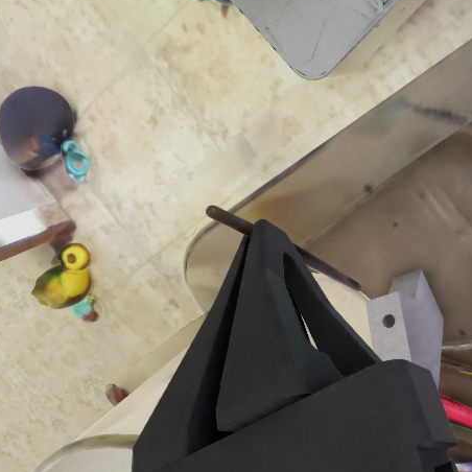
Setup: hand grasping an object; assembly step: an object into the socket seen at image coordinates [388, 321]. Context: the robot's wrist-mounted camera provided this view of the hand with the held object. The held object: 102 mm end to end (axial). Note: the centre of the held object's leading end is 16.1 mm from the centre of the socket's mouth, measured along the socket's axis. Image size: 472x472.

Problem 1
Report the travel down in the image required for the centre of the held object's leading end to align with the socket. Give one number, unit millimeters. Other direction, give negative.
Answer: 9.3

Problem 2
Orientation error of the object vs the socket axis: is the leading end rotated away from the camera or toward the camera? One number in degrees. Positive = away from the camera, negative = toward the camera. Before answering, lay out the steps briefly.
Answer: Leading end at (359, 288)
50 mm back along its center line: (301, 258)
If it were straight, that would be at (299, 259)
The difference has a component of 1.8 px toward the camera
At about 1.8 px/mm, that's 1.8 / 1.8 = 1.0 mm
Its tail end leans asin(1.0 / 50) = 1° that way, so its leading end points away from the camera
So: 1

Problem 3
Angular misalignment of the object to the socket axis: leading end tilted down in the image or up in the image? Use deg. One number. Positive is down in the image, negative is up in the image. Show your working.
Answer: Leading end at (359, 288)
50 mm back along its center line: (301, 258)
If it were straight, that would be at (299, 259)
The difference has a component of 2.6 px up in the image
At about 2.45 px/mm, that's 2.6 / 2.45 = 1.1 mm
Its tail end leans asin(1.1 / 50) = 1° that way, so its leading end points down in the image
So: 1

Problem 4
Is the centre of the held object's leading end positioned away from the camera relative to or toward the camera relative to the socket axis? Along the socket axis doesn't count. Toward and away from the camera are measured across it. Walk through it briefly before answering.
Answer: Leading end at (359, 288), socket at (388, 321)
Gap along the axis ≈ 16.1 mm
Pushed straight in, it lands at (374, 295)
Its miss has a component of 23.0 px away from the camera
Scale that way ≈ 1.68 px/mm
Offset = 23.0 / 1.68 = 13.7 mm
So: away
